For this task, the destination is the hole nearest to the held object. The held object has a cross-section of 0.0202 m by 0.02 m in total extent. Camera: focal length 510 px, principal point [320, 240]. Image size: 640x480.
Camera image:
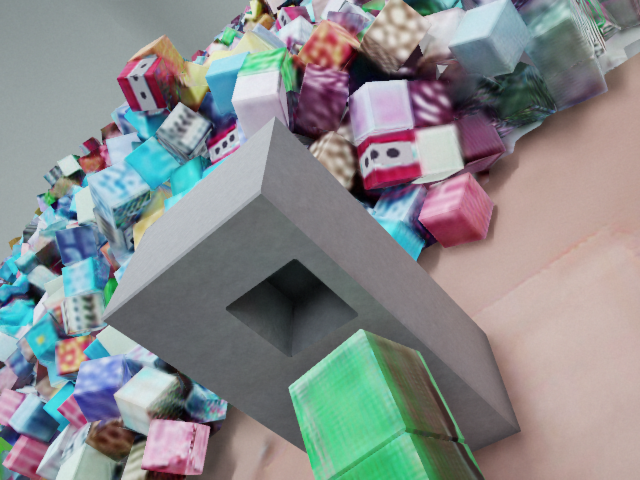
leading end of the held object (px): [355, 368]
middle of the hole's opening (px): [292, 311]
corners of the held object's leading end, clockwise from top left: [286, 386], [360, 326], [420, 350], [350, 401]
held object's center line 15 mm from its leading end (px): [383, 438]
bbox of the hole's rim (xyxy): [223, 257, 359, 358]
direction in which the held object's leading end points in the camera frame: [-0.29, -0.68, 0.67]
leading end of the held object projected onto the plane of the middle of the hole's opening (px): [351, 311]
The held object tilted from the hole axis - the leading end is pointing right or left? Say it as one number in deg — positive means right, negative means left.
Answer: -17.4
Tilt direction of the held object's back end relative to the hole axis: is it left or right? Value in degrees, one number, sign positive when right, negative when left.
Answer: +17.4
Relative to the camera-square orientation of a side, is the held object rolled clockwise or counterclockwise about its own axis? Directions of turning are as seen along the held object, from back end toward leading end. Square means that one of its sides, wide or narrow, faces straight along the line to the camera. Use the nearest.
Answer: counterclockwise
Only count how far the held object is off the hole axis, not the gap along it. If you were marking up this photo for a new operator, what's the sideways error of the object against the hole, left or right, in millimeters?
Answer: Right, 13 mm
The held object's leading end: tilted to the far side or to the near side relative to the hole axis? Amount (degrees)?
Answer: near side, 10.6°
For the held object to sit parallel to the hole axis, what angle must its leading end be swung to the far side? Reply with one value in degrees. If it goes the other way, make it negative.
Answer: +10.6
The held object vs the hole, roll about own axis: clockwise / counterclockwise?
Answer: counterclockwise
